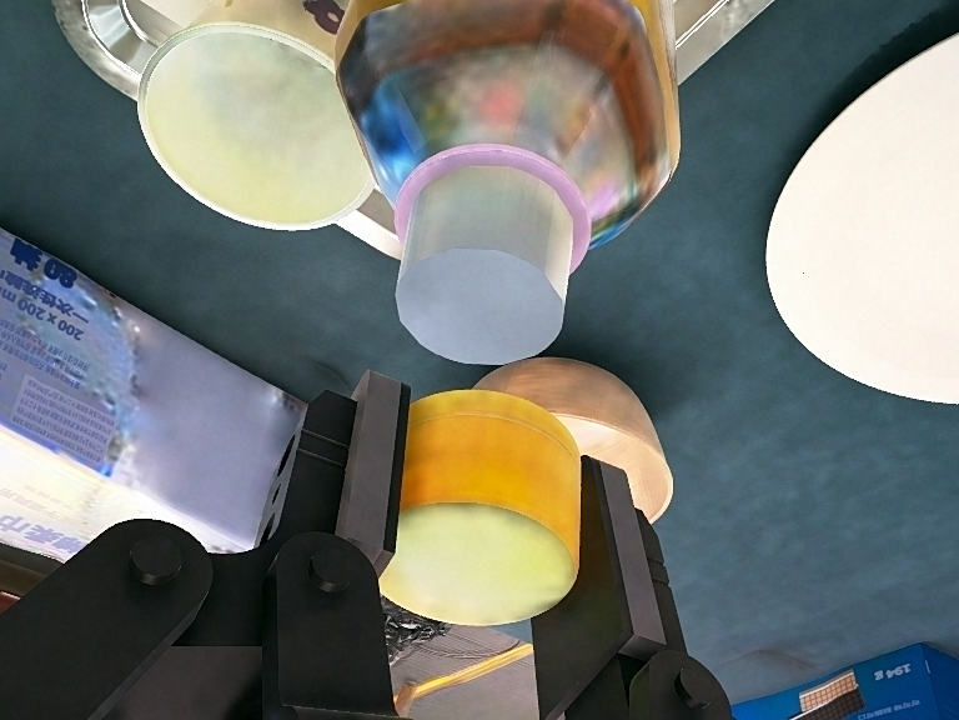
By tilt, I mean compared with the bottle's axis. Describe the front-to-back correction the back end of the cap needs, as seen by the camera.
Leaning away from the camera

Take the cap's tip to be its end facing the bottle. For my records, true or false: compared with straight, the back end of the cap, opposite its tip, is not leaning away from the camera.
True

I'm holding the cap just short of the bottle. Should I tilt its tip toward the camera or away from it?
Toward the camera.

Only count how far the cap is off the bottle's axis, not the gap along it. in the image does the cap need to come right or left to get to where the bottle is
left

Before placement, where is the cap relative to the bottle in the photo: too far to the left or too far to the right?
It's too far to the right.

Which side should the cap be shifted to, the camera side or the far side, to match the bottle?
The camera side, 15.0 mm.

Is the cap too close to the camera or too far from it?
Too far

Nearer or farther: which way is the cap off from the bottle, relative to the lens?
Farther
